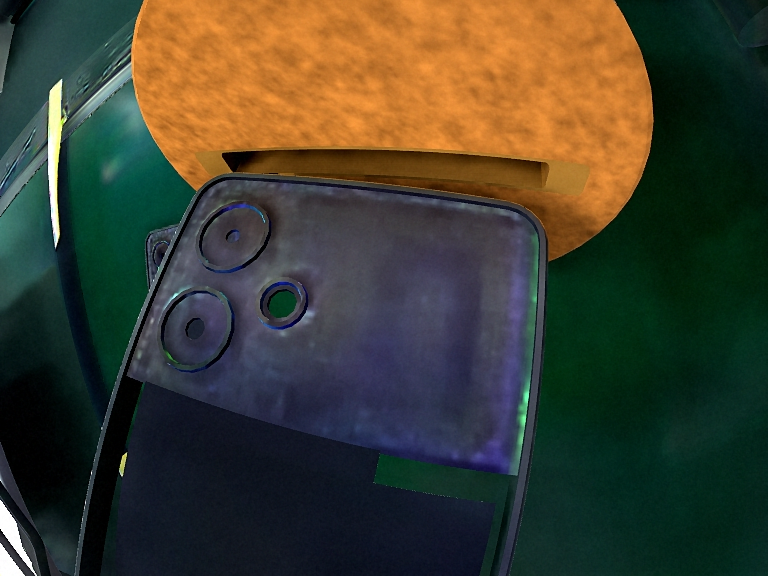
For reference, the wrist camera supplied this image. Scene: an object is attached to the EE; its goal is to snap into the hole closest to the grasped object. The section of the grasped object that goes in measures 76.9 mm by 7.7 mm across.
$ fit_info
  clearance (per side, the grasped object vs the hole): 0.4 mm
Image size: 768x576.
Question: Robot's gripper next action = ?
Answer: Turn the object 4° counterclockwise, as seen from its rear end. Then slide it straight in.
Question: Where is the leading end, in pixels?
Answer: (362, 189)
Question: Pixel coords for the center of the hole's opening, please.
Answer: (369, 162)
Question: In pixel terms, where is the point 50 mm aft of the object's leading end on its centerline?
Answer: (295, 432)
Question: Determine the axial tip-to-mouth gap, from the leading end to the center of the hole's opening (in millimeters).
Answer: 8 mm
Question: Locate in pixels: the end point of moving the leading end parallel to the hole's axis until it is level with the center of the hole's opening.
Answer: (370, 161)
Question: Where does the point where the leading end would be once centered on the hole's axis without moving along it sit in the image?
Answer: (361, 190)
